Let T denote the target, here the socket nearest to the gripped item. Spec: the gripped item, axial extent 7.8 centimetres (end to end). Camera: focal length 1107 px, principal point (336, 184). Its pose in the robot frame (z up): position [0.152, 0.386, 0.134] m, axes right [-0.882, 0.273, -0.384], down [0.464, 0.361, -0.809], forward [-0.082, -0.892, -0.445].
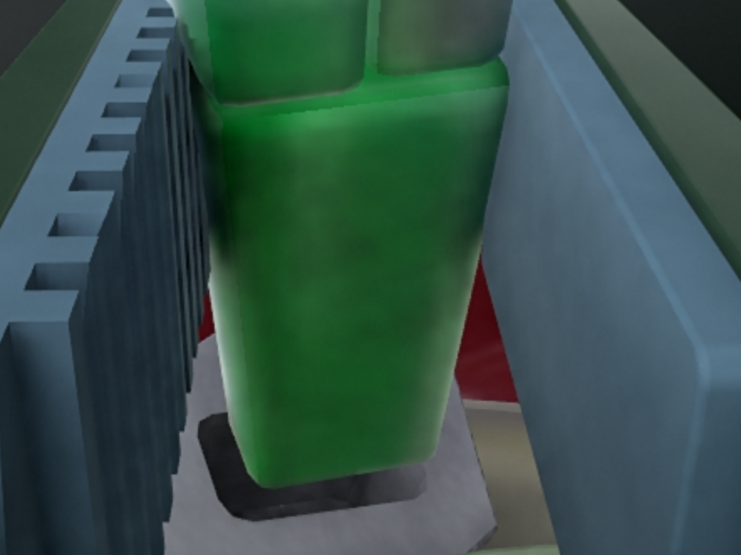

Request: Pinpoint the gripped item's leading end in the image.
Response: (331, 441)

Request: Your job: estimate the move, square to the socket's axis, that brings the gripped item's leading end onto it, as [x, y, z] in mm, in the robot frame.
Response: [1.8, 0.1, 0.7]

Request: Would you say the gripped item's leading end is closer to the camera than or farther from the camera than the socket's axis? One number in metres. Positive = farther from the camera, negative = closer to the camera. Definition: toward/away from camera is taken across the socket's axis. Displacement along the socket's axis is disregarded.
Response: +0.0010

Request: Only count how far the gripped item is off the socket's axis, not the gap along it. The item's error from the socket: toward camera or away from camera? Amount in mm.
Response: Away from camera, 1.0 mm.

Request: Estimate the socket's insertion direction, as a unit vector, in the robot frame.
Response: [0.32, -0.54, -0.78]

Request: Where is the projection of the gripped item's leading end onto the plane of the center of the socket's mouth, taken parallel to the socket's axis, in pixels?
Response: (328, 452)

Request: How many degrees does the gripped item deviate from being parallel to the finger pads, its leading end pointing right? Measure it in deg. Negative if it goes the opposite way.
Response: -1.2

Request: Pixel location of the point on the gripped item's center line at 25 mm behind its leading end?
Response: (338, 338)

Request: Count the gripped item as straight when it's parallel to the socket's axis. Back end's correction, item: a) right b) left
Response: a

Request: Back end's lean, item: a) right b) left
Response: b

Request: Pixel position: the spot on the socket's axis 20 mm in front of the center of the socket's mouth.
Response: (335, 380)

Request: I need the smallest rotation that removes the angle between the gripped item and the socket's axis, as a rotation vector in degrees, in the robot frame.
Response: [-3, -5, 2]

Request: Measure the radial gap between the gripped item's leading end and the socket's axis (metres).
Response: 0.0019
